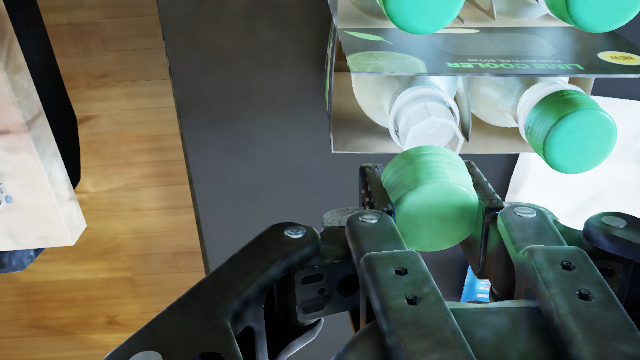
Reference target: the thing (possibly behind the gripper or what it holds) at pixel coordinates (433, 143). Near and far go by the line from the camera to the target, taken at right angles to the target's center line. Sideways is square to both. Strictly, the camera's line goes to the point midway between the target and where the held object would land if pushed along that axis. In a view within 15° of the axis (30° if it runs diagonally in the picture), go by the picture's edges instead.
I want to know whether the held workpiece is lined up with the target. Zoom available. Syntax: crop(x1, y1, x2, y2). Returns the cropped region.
crop(290, 70, 460, 240)
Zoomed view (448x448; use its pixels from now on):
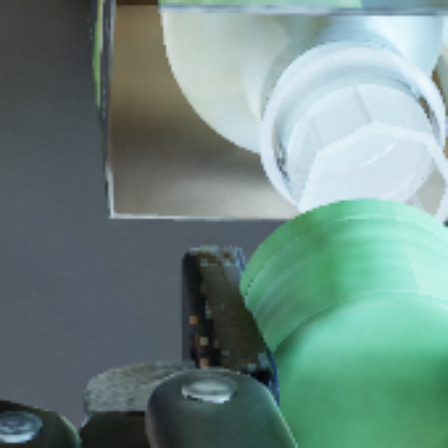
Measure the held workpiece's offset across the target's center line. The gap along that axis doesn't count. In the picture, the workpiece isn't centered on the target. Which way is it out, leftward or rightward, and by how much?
Leftward, 7.3 mm
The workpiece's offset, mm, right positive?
-7.3 mm
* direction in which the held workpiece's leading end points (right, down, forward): [-0.01, -0.58, 0.81]
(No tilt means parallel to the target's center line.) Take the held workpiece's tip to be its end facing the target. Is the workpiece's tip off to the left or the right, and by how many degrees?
The right, 2.2°
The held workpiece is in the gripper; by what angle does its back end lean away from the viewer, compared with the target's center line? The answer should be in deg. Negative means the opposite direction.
6.1
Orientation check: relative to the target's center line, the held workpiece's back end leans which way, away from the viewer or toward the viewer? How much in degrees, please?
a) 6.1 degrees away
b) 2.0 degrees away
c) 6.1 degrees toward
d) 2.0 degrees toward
a
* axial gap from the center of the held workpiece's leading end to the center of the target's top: 2.81 cm
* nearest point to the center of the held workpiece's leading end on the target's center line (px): x=425, y=301
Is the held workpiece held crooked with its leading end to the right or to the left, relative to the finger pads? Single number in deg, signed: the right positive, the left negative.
-0.1
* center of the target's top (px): x=378, y=194
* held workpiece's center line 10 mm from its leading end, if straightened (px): x=368, y=341
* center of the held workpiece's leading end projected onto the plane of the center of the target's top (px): x=314, y=188
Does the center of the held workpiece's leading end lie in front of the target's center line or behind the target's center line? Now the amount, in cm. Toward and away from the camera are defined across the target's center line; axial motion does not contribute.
0.42 cm in front
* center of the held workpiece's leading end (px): x=351, y=295
